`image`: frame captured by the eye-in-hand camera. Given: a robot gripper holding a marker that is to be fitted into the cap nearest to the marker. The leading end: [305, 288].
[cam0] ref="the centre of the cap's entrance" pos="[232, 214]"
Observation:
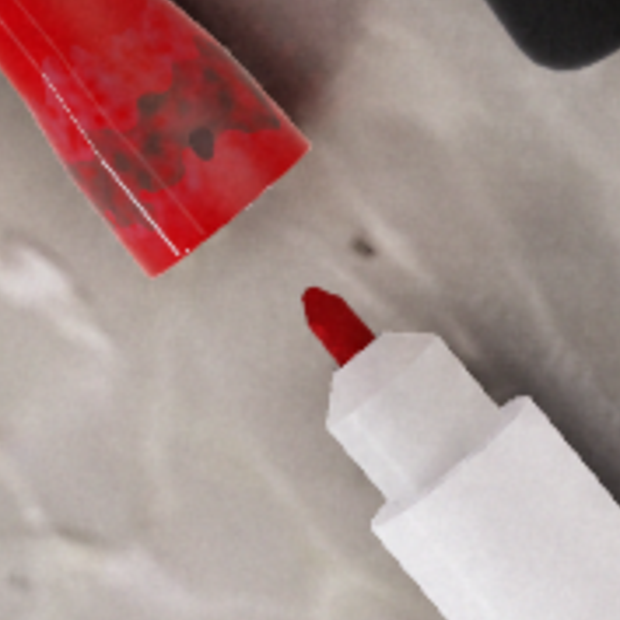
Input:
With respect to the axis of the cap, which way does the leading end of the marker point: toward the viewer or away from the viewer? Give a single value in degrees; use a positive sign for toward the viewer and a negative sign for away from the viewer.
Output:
-2
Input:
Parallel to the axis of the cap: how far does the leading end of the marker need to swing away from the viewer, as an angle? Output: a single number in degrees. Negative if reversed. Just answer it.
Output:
-2
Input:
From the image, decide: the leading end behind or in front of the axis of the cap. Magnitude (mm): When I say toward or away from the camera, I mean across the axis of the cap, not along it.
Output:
Unclear from this view: somewhere between 21.0 mm in front and 5.0 mm behind. I'd look again from closer, or from another side.
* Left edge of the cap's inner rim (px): [158, 275]
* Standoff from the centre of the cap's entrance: 6.8 mm
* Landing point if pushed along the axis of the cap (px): [238, 209]
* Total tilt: 2 degrees
